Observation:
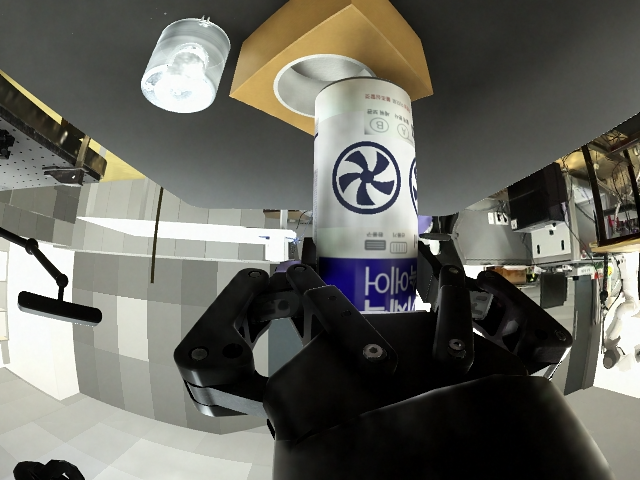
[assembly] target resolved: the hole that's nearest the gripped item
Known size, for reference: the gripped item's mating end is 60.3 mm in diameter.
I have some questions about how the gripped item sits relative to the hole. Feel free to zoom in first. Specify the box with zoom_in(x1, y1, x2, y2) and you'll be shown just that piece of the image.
zoom_in(170, 0, 550, 380)
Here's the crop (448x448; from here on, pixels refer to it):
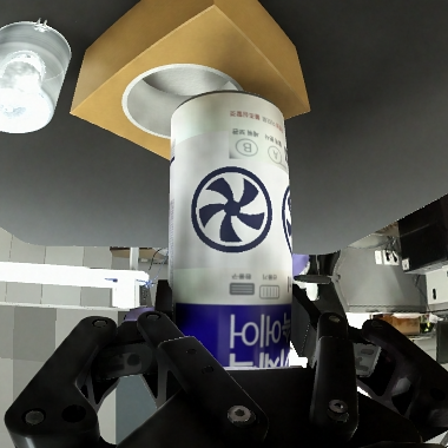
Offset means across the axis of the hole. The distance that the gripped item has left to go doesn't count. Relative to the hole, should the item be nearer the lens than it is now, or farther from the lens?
Nearer
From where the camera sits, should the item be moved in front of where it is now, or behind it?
in front
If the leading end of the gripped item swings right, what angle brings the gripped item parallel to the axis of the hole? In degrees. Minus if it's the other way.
0
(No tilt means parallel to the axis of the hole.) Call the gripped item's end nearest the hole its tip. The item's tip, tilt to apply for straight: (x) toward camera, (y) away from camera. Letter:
y
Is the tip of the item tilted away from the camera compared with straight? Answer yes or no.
no
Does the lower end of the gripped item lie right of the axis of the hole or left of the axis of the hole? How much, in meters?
right, 0.0229 m
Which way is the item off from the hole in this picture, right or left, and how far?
Right, 22.9 mm
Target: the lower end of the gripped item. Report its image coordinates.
[227, 118]
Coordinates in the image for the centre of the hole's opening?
[184, 107]
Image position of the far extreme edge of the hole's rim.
[188, 137]
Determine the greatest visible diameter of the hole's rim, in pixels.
116 px
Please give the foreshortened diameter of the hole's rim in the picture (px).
70 px
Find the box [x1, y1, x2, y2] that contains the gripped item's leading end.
[173, 89, 281, 141]
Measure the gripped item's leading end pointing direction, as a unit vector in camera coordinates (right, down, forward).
[0.02, -1.00, 0.02]
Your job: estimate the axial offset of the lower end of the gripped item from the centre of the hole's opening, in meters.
0.0059 m
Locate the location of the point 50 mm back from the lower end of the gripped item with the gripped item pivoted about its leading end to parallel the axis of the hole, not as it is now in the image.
[230, 201]
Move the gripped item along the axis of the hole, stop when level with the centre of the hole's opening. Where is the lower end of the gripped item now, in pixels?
[226, 110]
